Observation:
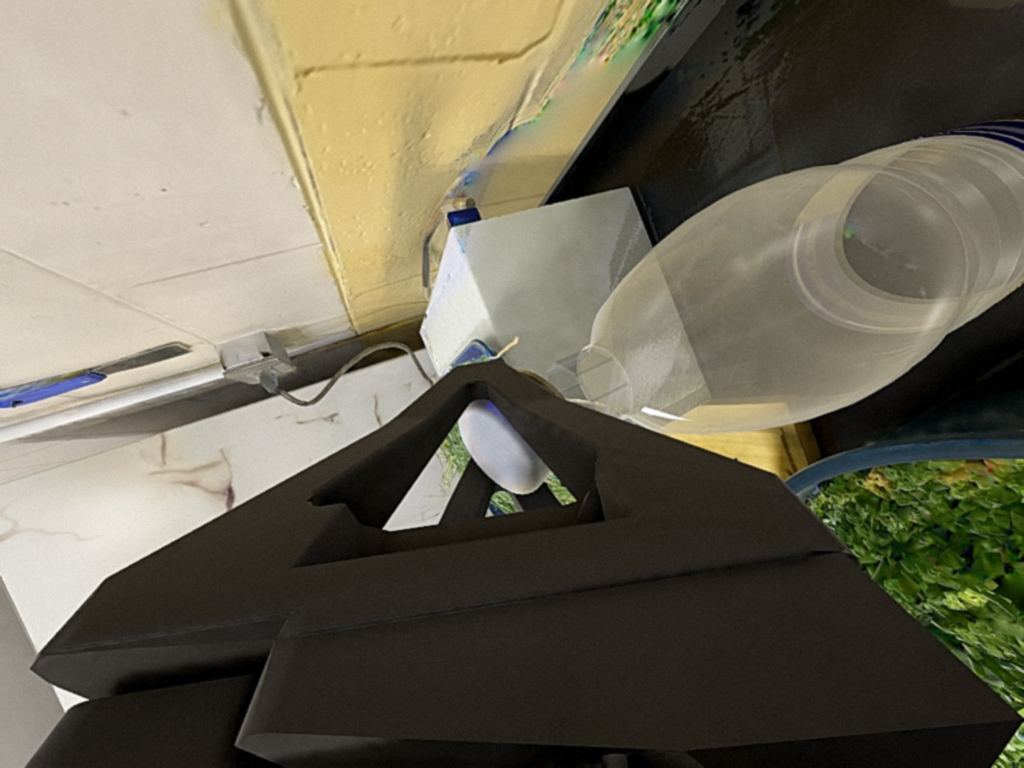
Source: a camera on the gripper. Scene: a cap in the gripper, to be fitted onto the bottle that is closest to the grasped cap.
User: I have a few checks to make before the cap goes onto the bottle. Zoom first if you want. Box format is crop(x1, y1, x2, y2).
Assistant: crop(410, 300, 630, 520)
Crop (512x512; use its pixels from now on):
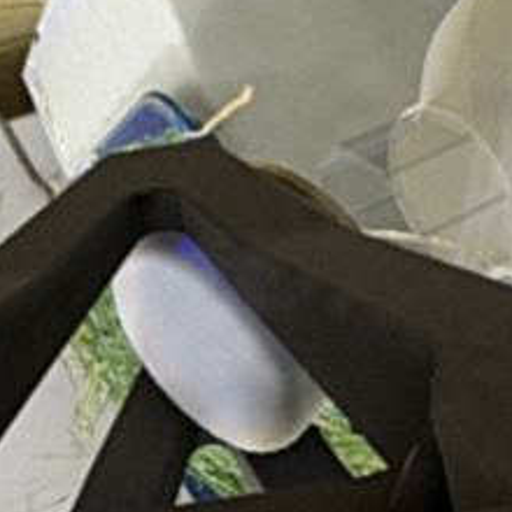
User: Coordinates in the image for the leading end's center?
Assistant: [289, 272]
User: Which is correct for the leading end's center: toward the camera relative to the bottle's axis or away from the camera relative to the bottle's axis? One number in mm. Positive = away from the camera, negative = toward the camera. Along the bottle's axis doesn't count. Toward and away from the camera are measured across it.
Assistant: -0.1
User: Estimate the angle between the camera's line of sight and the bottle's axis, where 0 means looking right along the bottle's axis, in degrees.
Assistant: 62°
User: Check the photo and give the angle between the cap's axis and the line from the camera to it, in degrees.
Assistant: 55°
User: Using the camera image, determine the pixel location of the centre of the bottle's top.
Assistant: [367, 233]
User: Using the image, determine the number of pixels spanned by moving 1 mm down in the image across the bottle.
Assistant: 7.4
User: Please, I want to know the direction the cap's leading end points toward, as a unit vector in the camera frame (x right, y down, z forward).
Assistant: [0.66, -0.48, 0.58]
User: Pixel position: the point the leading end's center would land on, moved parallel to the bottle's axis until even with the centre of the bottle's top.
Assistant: [368, 234]
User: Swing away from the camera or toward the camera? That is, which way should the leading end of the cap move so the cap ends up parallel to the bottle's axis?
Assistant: Toward
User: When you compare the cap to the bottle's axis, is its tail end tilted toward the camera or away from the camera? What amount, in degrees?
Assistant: Toward, 14°
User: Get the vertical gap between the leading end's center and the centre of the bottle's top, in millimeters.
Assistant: 12.7 mm
